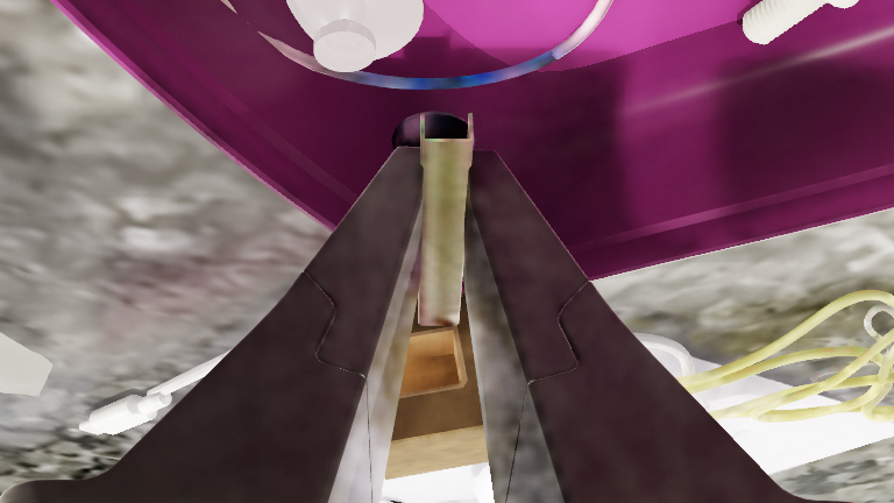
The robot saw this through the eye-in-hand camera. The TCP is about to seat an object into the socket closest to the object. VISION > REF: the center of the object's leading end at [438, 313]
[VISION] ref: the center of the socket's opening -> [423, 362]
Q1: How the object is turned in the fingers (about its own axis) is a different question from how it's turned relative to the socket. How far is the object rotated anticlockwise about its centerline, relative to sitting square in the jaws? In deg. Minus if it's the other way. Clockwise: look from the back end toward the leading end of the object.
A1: +2
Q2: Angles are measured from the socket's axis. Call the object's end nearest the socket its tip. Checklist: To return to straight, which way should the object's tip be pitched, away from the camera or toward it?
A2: The tip should be pitched 4° away from the camera.
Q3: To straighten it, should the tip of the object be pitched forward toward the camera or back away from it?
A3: The tip should be pitched back away from the camera.
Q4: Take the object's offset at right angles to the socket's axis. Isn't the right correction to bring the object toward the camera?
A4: Yes
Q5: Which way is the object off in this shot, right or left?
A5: It's off to the right.
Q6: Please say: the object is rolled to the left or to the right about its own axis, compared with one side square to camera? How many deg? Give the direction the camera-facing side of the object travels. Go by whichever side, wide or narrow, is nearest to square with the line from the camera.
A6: right, 3 degrees
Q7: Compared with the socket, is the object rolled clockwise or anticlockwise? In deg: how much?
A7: clockwise, 9 degrees
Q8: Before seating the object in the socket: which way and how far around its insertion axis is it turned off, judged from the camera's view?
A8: clockwise 9°
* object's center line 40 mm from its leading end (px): [445, 167]
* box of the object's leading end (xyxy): [418, 300, 459, 325]
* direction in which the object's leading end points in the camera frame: [-0.03, 0.56, 0.83]
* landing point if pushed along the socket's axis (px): [439, 331]
